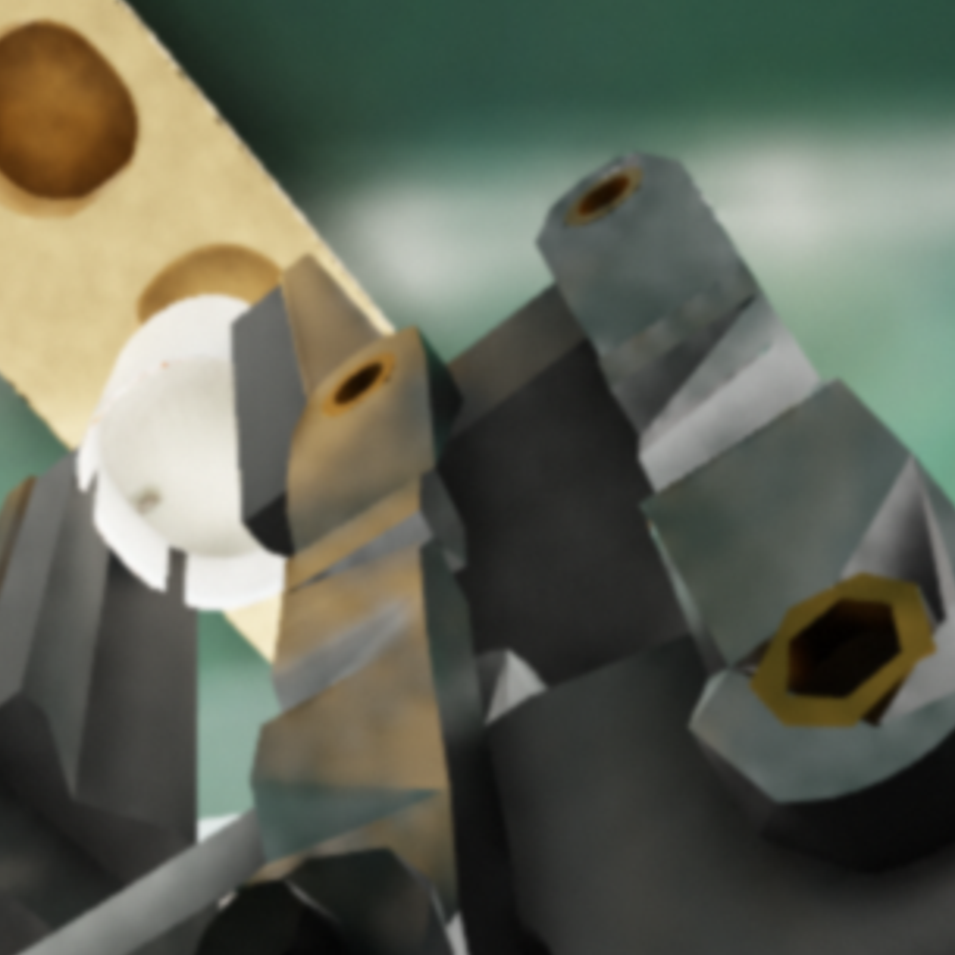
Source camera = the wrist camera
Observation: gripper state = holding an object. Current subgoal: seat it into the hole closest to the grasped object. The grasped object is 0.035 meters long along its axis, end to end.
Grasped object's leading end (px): (220, 400)
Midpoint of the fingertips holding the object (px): (213, 454)
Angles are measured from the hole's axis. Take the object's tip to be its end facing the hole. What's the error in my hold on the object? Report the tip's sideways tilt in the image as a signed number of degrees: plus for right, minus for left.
3°
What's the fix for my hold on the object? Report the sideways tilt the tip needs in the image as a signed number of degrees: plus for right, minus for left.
-3°
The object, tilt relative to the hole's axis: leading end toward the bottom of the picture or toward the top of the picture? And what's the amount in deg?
Down, 1°
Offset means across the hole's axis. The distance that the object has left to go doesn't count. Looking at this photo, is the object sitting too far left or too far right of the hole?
It's sitting too far left.
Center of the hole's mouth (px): (228, 340)
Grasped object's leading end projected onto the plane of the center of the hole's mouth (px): (214, 344)
